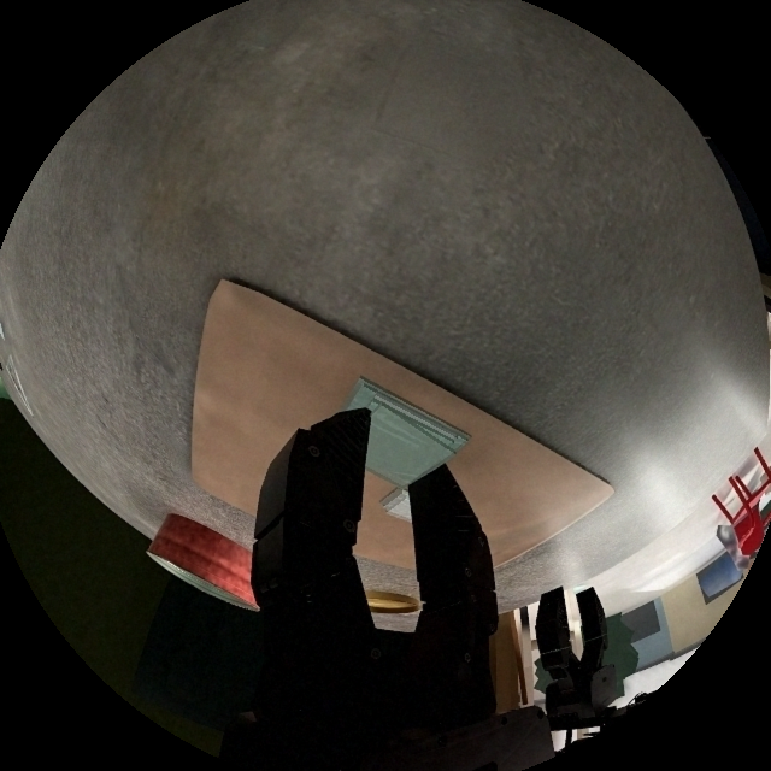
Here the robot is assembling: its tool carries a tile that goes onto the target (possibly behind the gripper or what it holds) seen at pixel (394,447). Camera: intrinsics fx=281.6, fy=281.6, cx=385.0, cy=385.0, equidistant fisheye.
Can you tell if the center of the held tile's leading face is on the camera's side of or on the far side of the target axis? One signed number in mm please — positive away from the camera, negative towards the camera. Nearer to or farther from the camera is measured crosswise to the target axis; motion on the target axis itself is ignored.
-6.4
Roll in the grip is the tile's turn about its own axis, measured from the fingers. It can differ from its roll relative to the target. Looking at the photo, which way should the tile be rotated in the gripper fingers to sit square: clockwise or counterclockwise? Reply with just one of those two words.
clockwise
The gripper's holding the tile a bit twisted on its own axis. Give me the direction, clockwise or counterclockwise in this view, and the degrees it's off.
Counterclockwise, 2°
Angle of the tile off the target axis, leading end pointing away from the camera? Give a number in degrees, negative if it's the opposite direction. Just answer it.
0
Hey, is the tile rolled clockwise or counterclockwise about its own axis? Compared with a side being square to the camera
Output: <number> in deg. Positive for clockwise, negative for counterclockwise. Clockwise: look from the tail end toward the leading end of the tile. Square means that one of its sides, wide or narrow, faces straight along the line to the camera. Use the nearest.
35
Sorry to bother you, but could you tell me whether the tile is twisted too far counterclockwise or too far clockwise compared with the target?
Clockwise
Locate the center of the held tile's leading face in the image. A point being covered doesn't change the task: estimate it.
(394,450)
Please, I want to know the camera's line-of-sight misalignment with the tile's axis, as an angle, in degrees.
47 degrees
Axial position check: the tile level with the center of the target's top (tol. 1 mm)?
no
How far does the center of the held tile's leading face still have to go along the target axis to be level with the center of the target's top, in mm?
8.2 mm
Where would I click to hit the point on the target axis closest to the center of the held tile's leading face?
(393,457)
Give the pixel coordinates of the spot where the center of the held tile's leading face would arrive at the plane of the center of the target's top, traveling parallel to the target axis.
(395,439)
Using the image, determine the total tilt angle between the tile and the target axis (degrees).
0 degrees
